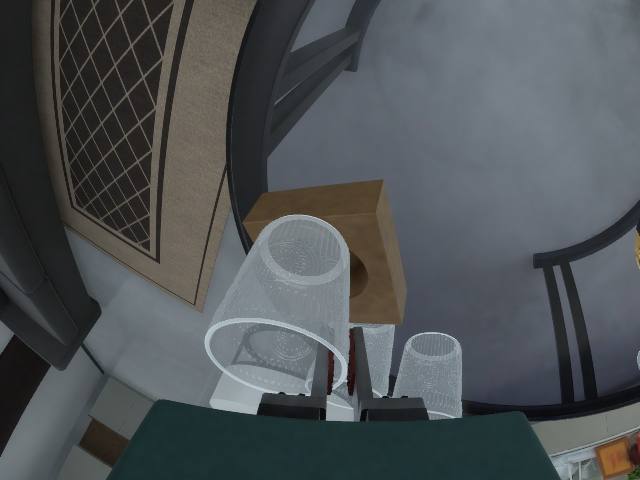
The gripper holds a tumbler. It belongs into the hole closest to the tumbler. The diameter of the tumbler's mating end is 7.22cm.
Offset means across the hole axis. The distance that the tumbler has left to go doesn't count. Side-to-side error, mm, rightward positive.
-20.0 mm
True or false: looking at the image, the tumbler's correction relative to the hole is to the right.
True
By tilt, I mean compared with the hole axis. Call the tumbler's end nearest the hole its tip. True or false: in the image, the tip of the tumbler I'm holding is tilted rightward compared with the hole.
False
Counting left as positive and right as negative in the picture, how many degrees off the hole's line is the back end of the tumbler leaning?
-7°
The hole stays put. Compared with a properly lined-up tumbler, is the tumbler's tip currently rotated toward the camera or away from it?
The tip is rotated 8° away from the camera.
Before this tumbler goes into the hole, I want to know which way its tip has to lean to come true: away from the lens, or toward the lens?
Toward the lens
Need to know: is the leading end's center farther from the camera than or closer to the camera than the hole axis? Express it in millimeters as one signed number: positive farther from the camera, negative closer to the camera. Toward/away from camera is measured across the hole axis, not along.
-22.1
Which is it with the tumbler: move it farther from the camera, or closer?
Move it farther from the camera, 22.1 mm.
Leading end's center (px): [303, 249]
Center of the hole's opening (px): [323, 272]
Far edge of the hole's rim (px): [312, 295]
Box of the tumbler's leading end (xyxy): [261, 213, 346, 280]
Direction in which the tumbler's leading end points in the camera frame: [0.13, -0.62, 0.78]
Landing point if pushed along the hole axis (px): [305, 245]
